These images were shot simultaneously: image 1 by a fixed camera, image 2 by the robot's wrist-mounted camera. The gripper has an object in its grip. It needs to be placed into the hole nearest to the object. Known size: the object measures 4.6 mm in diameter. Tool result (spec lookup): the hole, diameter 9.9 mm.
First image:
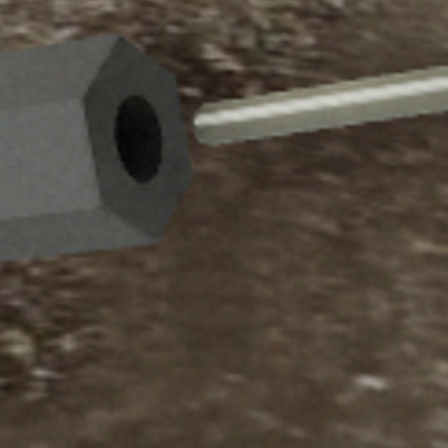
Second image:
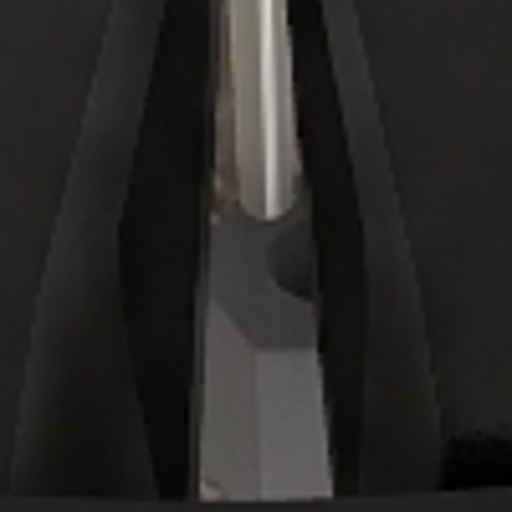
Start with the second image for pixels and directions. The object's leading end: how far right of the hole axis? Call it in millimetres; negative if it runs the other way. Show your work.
Leading end at (267, 204), hole at (324, 258)
Gap along the axis ≈ 4.7 mm
Pushed straight in, it lands at (267, 236)
Its miss has a component of 56.6 px left
Scale that way ≈ 11.75 px/mm
Offset = 56.6 / 11.75 = 4.8 mm
Final answer: -4.8
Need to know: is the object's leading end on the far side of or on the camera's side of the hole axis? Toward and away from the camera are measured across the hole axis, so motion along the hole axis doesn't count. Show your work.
The second image: leading end at (267, 204), hole at (324, 258)
The first image: leading end at (200, 125), hole at (139, 138)
Let g be the gap along the axis, d the offset away from the second image's camera, and s the offset to the right in the second image
s ≈ -4.8 mm
In the second image it looks 4.8 mm out along the axis: 0.6 g + 0.8 d + 0.02 s = 4.8
In the first image it looks -0.4 mm across the axis (down is positive): 0.84 d + 0.54 s = -0.4
Solving: g = 4.7 mm, d = 2.6 mm
Final answer: far side
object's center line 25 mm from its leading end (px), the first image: (404, 94)
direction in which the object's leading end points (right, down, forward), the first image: [-0.86, 0.10, 0.50]
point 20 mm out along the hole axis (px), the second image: (326, 111)
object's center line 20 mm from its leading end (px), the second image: (260, 49)
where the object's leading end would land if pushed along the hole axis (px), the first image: (164, 131)
